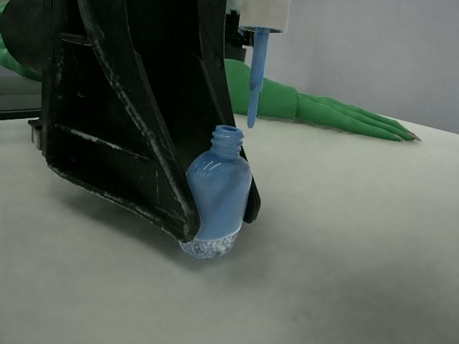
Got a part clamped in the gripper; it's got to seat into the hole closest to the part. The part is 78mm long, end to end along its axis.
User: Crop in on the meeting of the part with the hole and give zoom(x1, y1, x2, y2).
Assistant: zoom(160, 40, 310, 190)
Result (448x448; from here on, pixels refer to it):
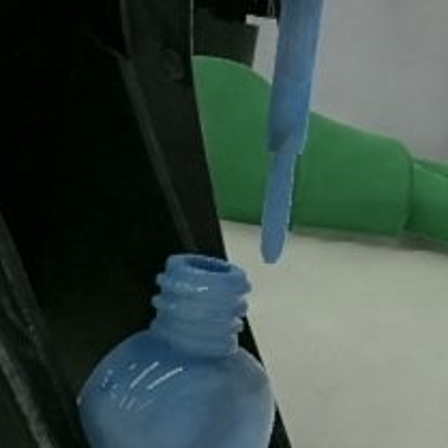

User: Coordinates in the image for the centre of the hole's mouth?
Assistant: (207, 265)

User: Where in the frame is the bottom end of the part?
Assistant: (270, 263)

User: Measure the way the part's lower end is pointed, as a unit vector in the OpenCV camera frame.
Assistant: [-0.11, 0.96, 0.28]

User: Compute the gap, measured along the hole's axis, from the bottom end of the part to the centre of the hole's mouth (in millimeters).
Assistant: 3 mm

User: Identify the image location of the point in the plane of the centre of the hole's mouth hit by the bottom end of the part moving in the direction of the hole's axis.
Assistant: (264, 288)

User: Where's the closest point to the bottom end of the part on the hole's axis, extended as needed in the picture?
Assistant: (211, 241)

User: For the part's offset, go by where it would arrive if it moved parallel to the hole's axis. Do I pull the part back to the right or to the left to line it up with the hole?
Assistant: left

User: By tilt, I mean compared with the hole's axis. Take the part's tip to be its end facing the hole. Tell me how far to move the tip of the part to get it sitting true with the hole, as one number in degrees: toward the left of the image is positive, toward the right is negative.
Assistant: 4.3°

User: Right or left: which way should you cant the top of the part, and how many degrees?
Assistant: Right, 4.3 degrees

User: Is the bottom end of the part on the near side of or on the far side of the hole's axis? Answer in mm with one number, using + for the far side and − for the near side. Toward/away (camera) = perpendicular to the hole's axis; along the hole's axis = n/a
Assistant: -6

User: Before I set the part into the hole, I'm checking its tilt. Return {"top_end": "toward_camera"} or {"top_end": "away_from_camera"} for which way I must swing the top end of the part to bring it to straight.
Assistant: {"top_end": "toward_camera"}
